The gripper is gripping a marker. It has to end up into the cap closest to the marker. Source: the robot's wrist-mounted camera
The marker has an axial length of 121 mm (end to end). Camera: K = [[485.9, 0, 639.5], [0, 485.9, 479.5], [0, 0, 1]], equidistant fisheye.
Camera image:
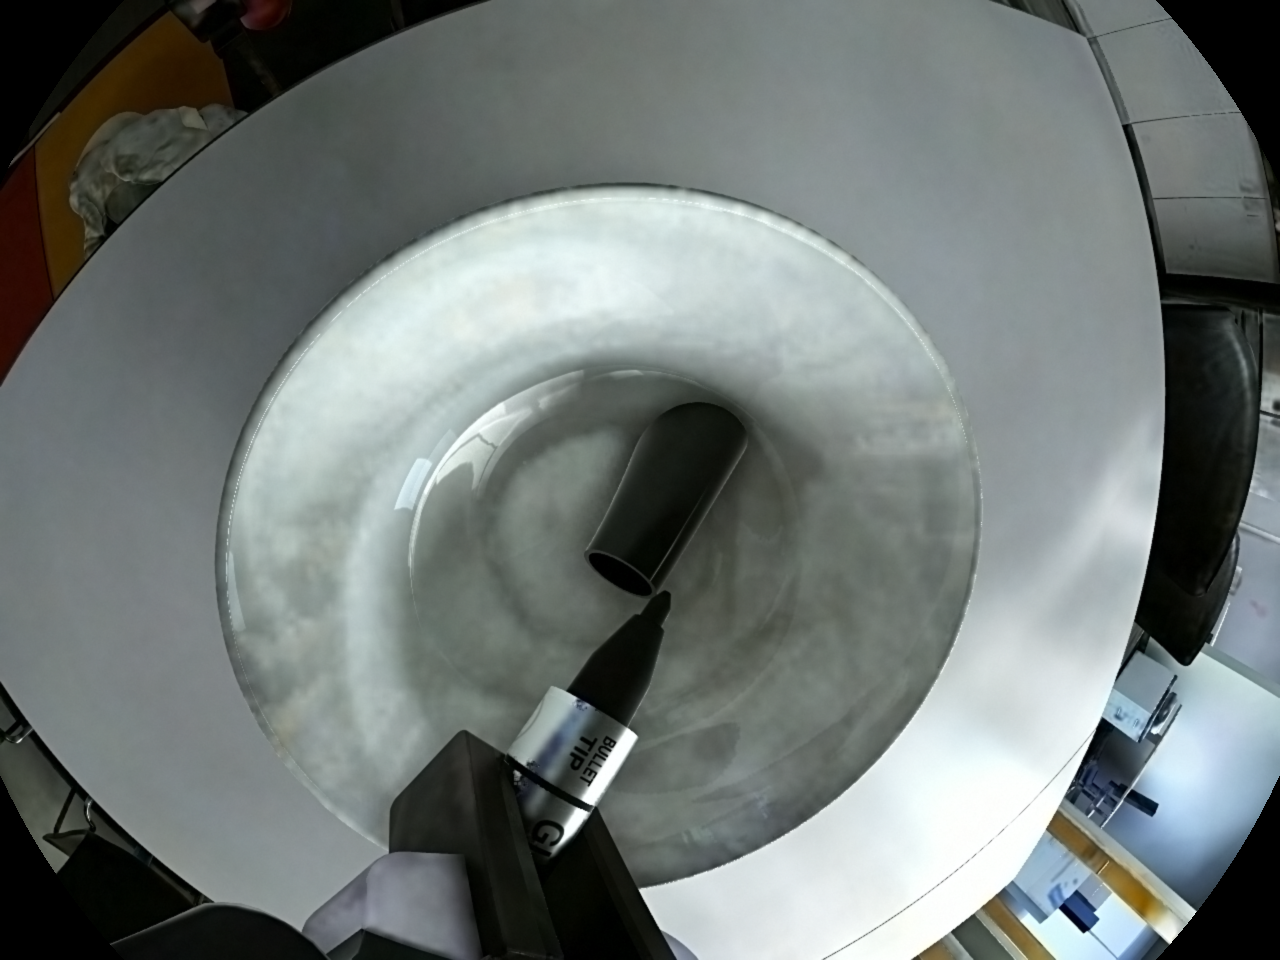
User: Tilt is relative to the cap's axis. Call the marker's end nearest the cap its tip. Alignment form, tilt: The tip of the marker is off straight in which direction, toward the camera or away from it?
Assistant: The tip is off straight by 2.6° away from the camera.

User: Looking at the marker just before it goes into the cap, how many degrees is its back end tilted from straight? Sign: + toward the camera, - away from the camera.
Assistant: +2.6°

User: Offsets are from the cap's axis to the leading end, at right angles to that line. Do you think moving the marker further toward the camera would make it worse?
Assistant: Yes

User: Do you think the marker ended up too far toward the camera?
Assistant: Yes

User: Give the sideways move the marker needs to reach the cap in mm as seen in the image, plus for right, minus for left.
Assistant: -9 mm

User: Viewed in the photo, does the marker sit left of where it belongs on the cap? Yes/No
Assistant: No
